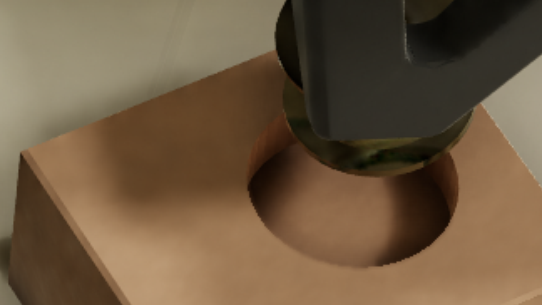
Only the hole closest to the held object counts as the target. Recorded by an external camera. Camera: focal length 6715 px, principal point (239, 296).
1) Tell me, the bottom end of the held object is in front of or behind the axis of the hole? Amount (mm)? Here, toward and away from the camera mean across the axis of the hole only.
behind, 4.2 mm
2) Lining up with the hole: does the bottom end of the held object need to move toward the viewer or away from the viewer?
toward
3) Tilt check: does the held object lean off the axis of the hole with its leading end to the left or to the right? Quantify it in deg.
right, 9.5°
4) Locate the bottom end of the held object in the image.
(380, 98)
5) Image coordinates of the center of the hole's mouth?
(352, 181)
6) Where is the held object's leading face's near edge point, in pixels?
(368, 176)
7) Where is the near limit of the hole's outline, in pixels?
(338, 265)
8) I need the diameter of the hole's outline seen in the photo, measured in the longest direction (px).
214 px
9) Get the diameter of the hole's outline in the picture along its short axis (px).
169 px
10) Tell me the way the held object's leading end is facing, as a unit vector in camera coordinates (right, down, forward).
[0.08, 0.58, 0.81]
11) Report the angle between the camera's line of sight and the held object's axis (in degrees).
37.5°
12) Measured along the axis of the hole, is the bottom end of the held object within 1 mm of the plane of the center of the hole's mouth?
no
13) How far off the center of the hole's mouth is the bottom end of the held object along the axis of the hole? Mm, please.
9.2 mm
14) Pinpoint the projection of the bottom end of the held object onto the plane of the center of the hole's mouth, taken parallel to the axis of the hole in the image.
(371, 151)
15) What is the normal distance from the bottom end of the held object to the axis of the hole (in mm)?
4.5 mm
